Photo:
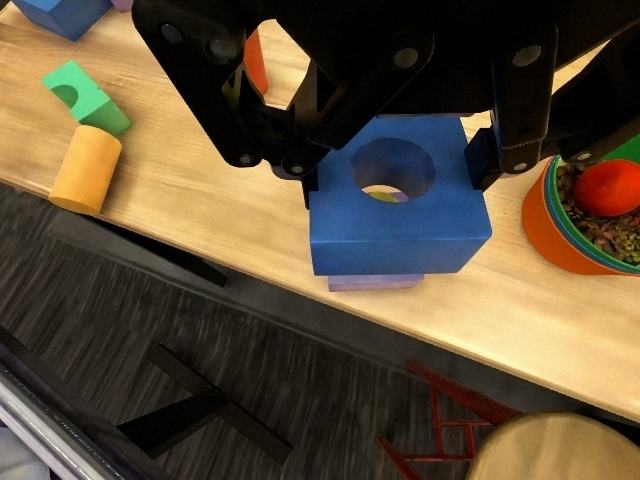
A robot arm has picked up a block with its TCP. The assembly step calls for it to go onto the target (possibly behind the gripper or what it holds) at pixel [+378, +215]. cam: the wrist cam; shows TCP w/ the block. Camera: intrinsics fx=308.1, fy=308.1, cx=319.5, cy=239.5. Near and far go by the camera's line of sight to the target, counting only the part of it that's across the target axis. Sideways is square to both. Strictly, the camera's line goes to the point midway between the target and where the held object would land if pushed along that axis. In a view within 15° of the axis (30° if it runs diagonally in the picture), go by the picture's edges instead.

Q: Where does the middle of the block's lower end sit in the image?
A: (380, 212)
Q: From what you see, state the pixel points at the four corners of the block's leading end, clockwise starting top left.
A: (314, 162), (435, 159), (462, 273), (313, 276)
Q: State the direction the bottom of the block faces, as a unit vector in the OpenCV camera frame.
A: [0.03, 0.46, 0.89]
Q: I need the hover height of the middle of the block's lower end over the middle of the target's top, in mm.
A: 39.1
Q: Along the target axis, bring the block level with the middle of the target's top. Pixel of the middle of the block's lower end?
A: (371, 234)
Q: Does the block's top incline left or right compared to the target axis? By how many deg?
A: 4° left
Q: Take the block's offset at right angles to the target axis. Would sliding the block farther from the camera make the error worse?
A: No
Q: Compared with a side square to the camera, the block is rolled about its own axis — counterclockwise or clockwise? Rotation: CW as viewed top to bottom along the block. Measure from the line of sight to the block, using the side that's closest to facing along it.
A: Counterclockwise
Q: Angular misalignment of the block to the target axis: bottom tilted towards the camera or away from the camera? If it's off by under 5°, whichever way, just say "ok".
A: Towards
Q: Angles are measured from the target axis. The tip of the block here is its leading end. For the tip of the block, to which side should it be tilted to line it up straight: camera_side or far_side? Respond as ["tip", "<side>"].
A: ["tip", "far_side"]
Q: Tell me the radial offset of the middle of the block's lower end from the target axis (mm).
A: 15.5
